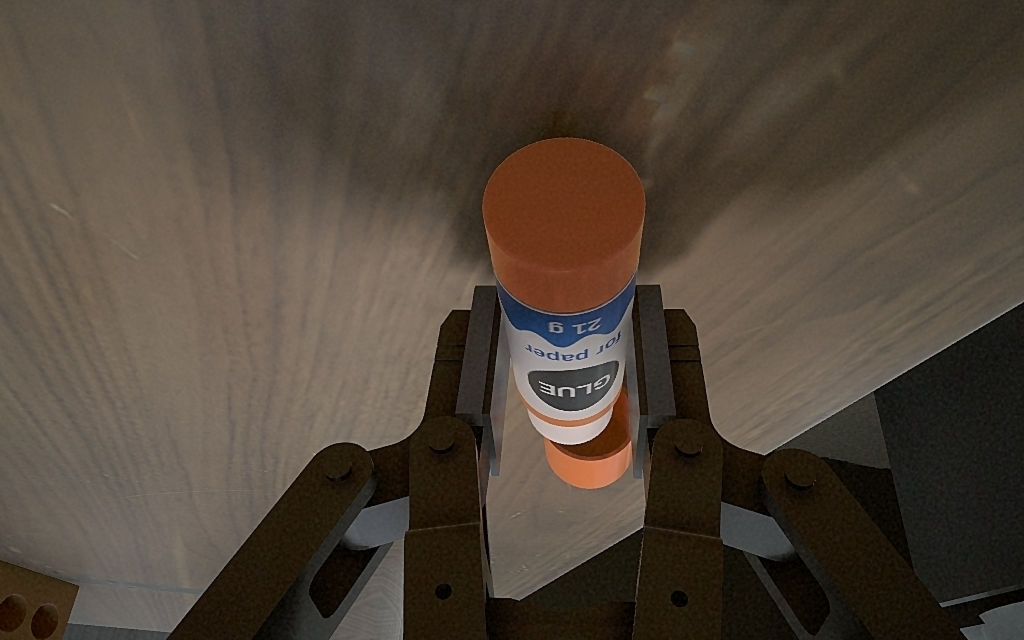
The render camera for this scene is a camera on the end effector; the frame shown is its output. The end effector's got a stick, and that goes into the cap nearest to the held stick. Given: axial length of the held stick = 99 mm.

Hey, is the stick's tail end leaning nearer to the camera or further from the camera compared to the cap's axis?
Nearer
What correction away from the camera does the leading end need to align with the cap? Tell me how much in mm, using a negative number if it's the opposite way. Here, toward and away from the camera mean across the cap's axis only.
-1.9
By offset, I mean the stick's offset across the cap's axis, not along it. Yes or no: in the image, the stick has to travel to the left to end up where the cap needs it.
No
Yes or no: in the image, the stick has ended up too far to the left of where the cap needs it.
Yes
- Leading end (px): [569, 403]
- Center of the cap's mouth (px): [589, 415]
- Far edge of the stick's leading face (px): [570, 363]
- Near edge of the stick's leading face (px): [569, 444]
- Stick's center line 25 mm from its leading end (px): [568, 369]
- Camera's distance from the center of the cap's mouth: 22.3 cm
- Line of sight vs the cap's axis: 24°
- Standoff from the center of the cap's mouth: 4.2 mm
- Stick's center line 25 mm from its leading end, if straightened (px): [568, 361]
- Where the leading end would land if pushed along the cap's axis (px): [570, 409]
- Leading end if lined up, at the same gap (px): [589, 409]
